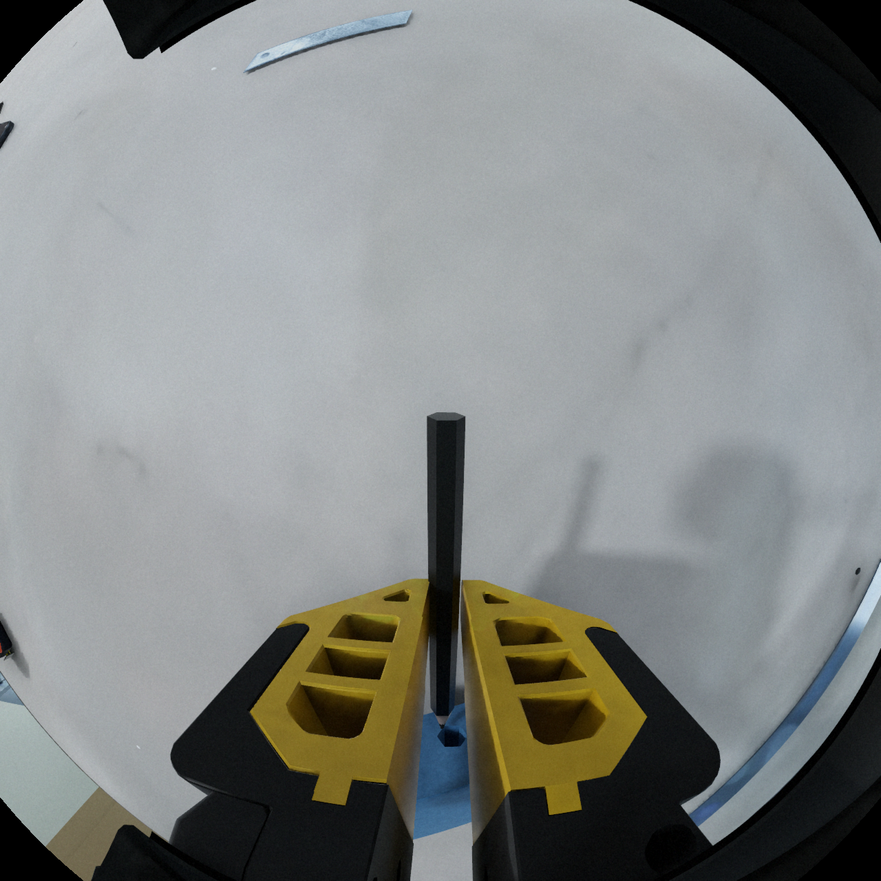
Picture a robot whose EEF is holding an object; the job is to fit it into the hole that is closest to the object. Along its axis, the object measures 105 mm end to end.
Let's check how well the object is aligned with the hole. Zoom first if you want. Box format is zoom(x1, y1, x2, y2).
zoom(390, 650, 490, 750)
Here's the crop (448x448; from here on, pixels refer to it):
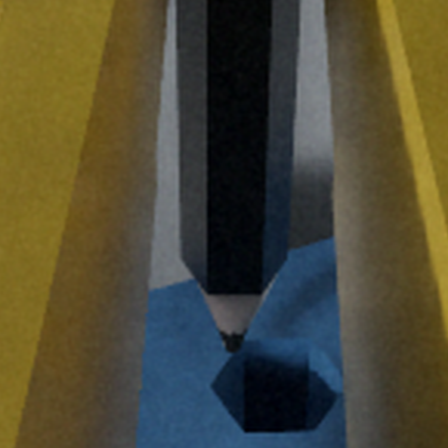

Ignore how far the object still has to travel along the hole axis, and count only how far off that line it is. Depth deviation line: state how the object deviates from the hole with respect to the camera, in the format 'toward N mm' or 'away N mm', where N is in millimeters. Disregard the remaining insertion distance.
away 2.2 mm

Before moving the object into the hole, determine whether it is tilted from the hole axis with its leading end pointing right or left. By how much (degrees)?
0.6° left
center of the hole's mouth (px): (278, 384)
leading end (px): (232, 347)
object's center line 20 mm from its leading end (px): (235, 205)
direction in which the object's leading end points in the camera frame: [-0.01, 0.95, 0.30]
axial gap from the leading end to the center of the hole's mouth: 2.3 mm
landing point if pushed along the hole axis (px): (232, 361)
